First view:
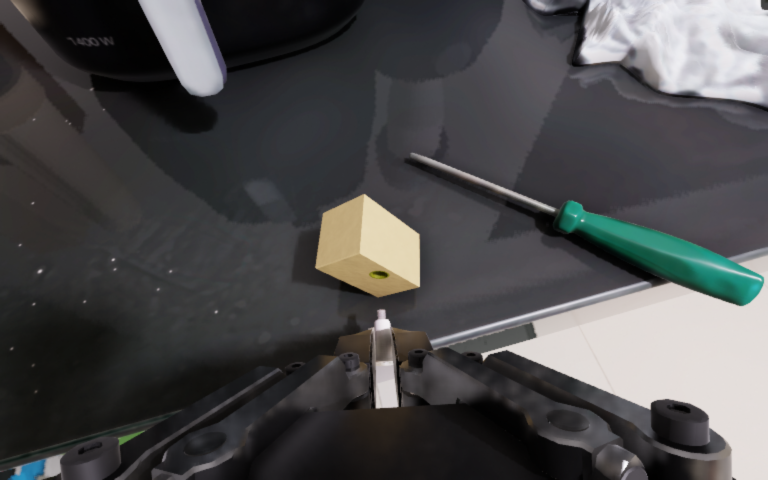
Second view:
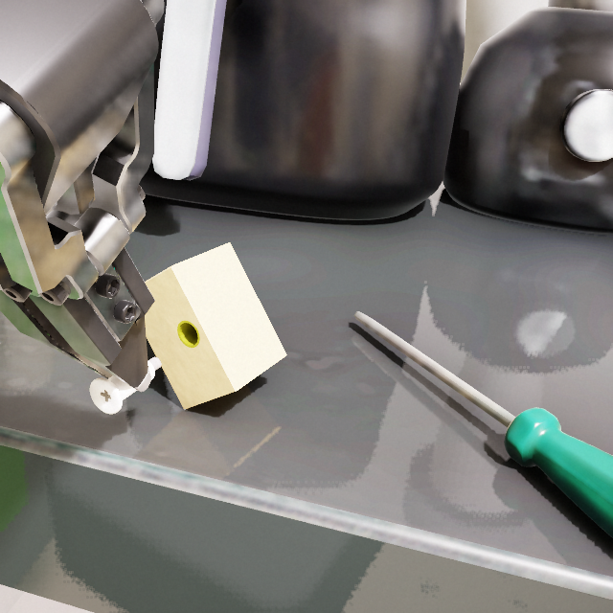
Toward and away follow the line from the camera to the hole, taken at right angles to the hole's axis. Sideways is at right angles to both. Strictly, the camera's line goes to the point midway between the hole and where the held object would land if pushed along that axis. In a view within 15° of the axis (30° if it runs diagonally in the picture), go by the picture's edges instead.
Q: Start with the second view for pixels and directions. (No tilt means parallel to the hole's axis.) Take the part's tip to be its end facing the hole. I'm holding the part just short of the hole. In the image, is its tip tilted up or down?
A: Up

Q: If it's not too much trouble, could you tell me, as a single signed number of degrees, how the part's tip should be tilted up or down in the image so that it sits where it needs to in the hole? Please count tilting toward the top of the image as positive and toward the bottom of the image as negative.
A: -3°

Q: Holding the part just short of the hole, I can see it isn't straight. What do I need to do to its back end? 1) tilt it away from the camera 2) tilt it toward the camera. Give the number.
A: 1

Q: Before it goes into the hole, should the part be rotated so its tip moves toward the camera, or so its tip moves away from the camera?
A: It should be rotated so its tip moves toward the camera.

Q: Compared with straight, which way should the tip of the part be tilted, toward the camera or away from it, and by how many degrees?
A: Toward the camera, 4°

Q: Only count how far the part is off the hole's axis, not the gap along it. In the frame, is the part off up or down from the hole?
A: down
